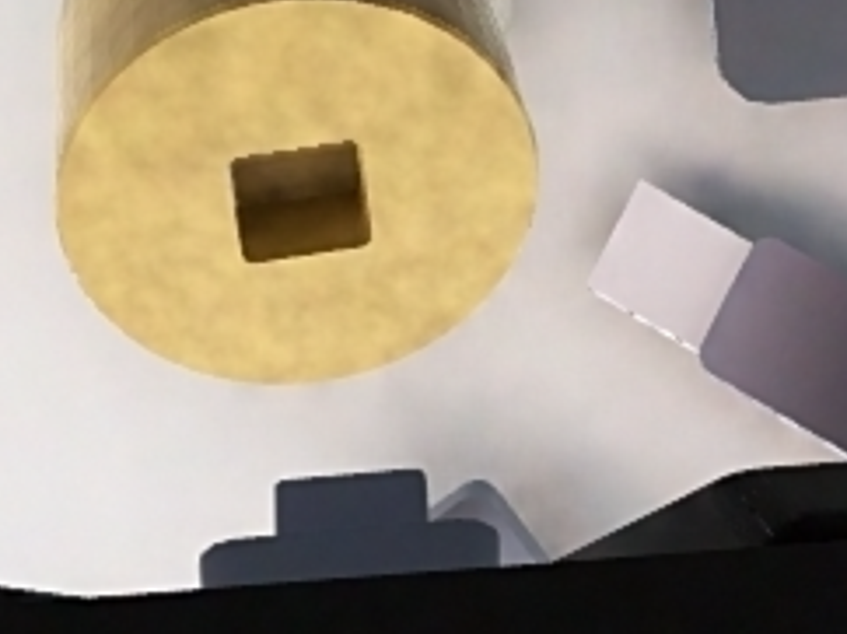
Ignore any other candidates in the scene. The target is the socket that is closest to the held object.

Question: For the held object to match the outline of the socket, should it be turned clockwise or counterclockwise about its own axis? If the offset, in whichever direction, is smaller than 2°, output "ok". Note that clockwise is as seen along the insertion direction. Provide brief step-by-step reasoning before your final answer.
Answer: Across its leading end, its midline runs from (280, 525) to (429, 512)
Matched to the socket, that would run from (280, 525) to (429, 512)
So it's rolled about 0°
Final answer: ok

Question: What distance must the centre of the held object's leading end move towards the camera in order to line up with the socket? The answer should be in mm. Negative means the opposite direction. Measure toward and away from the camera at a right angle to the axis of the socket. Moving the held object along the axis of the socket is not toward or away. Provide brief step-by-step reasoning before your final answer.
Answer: Leading end at (355, 518), socket at (300, 203)
Gap along the axis ≈ 34.8 mm
Pushed straight in, it lands at (297, 164)
Its miss has a component of 39.2 px closer to the camera
Scale that way ≈ 11.29 px/mm
Offset = 39.2 / 11.29 = 3.5 mm
Final answer: -3.5

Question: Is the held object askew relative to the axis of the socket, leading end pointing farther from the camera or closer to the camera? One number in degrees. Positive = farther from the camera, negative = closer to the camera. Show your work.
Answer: If it were straight, the held object would be seen about 46° from end-on
It's seen about 55° from end-on
Its rear end leans 55 - 46 = 9° farther from the camera, so its leading end points closer to the camera
Final answer: -9

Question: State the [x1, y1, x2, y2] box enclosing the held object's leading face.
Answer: [271, 466, 434, 568]

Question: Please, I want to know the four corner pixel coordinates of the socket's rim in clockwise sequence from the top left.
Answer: (225, 159), (360, 139), (373, 245), (243, 265)

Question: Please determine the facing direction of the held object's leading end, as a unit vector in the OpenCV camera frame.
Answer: [-0.05, -0.68, 0.73]

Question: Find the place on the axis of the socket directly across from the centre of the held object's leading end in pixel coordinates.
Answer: (358, 561)
